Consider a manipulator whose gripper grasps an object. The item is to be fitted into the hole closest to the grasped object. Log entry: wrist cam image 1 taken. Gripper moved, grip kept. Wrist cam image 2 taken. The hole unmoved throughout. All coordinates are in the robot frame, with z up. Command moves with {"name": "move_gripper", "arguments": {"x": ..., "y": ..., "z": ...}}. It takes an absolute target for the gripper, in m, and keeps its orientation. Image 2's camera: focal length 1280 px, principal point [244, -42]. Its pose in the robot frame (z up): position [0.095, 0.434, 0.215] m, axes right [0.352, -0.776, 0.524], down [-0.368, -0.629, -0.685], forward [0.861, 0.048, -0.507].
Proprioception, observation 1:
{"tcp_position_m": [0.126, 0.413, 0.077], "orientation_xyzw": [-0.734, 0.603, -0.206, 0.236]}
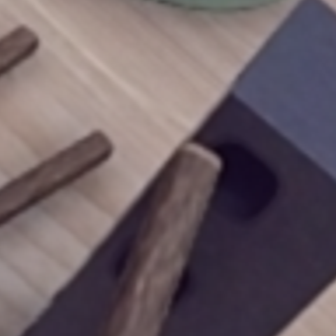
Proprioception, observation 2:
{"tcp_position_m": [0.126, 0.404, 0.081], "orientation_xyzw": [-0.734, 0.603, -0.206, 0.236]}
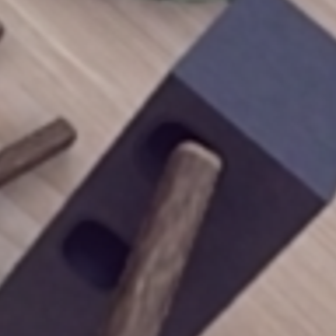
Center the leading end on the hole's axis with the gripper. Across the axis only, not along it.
{"name": "move_gripper", "arguments": {"x": 0.126, "y": 0.406, "z": 0.074}}
